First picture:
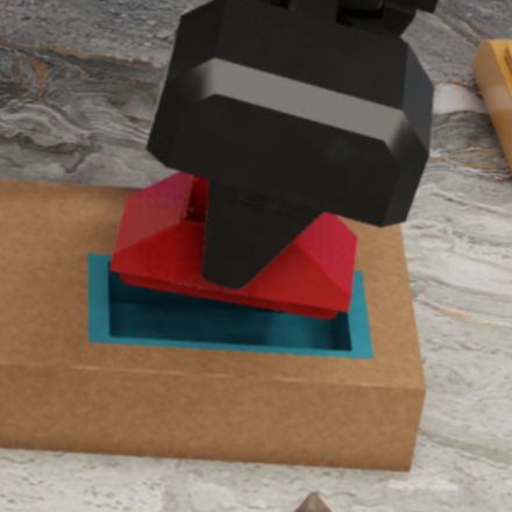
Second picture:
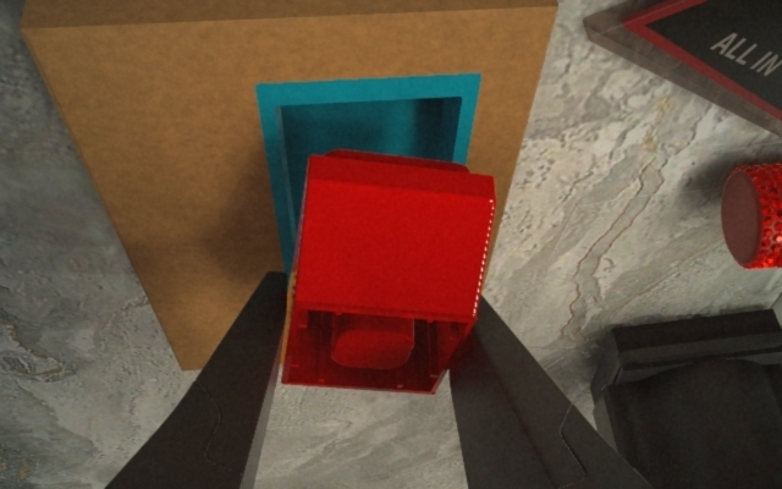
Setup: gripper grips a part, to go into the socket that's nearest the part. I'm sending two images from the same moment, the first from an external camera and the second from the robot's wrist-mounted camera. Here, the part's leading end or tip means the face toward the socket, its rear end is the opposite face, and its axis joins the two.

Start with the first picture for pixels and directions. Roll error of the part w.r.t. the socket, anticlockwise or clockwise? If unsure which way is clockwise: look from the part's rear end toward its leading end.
Clockwise
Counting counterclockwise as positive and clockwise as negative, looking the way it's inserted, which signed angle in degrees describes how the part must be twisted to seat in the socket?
9°
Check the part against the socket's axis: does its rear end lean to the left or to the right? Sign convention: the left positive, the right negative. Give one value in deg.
-1
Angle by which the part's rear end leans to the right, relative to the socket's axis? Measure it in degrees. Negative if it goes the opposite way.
1
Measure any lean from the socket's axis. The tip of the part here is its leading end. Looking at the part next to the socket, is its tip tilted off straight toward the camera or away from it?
Its tip is tilted off toward the camera.
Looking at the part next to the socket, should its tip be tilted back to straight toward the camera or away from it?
Its tip should be tilted back away from the camera.
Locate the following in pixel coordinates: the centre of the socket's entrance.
[228, 305]
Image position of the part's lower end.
[231, 277]
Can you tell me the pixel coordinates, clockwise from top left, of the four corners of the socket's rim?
[107, 261], [342, 275], [352, 351], [109, 336]
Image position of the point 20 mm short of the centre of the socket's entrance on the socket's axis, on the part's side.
[236, 246]
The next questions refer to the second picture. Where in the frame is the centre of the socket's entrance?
[368, 208]
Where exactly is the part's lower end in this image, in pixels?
[372, 248]
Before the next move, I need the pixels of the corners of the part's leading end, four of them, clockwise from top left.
[323, 145], [474, 162], [407, 323], [295, 313]
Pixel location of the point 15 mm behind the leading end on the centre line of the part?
[372, 312]
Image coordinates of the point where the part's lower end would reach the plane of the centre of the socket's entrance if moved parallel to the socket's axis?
[368, 209]
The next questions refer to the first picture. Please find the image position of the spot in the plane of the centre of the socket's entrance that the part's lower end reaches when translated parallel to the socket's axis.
[227, 305]
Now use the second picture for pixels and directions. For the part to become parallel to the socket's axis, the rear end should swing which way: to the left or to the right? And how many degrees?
5° right
